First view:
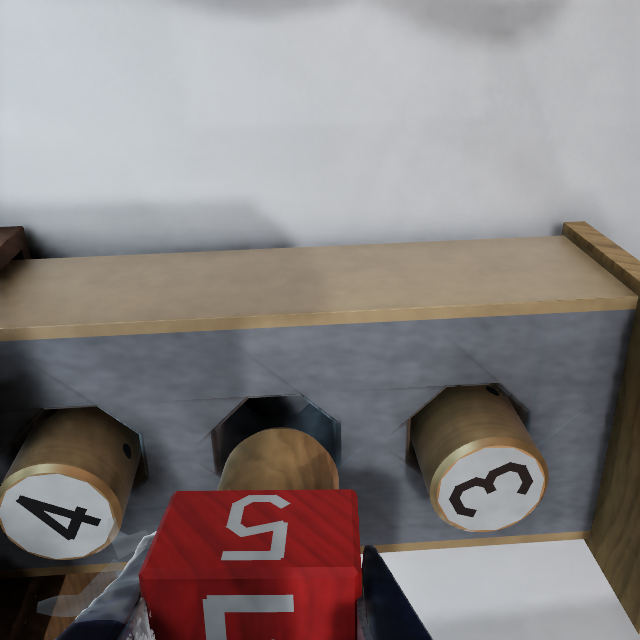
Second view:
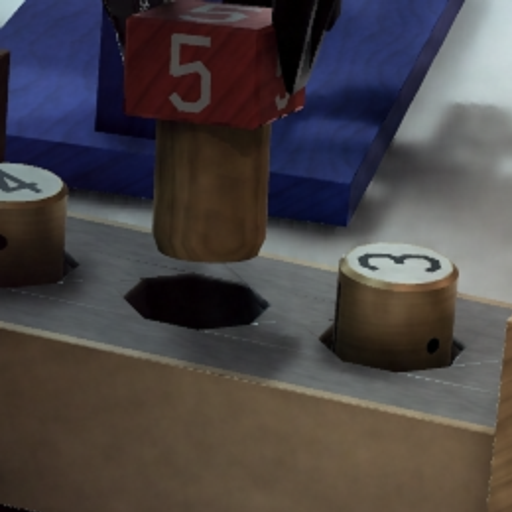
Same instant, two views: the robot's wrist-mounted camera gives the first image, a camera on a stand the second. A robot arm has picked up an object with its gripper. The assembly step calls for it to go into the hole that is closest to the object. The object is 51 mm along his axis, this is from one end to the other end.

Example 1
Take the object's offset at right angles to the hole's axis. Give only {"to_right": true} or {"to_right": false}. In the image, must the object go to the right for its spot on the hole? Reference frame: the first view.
{"to_right": false}
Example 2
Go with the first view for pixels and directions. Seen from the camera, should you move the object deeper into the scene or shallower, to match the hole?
Deeper
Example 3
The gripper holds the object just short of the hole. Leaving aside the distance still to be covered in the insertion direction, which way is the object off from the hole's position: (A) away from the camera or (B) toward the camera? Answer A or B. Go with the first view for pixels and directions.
B
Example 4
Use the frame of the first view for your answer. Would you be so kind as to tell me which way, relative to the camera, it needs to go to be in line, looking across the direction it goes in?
Away from the camera
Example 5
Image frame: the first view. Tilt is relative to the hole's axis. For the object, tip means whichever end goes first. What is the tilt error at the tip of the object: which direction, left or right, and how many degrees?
Right, 5°
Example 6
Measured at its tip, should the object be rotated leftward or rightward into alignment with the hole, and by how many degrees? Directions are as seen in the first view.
Leftward, 5°
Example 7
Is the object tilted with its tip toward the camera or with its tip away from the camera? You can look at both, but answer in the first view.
It's tilted 8° with its tip away from the camera.
